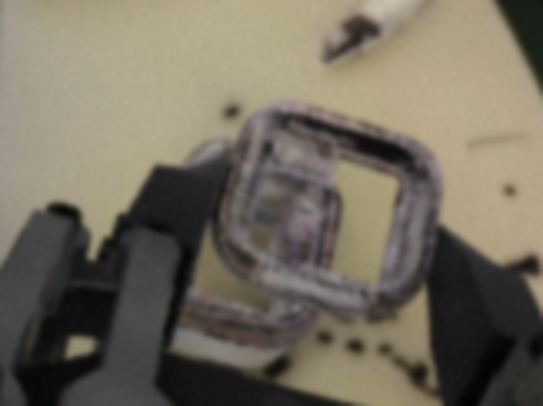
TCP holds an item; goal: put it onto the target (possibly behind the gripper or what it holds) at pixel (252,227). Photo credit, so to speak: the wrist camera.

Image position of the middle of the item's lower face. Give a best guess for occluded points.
(325, 214)
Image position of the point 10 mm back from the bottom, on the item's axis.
(335, 199)
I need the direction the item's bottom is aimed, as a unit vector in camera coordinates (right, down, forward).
[-0.25, 0.47, 0.85]
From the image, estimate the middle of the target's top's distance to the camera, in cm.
18.0 cm
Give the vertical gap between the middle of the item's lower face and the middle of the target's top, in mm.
9.4 mm
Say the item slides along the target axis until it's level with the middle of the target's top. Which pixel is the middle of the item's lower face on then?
(314, 234)
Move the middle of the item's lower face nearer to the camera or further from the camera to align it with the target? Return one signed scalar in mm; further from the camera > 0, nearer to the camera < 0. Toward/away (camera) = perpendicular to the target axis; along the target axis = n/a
-6.0
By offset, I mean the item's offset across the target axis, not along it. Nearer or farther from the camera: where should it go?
nearer
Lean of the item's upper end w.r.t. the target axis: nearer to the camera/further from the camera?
nearer
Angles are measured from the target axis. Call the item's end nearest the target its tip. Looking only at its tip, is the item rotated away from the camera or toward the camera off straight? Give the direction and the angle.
Away from the camera, 11°
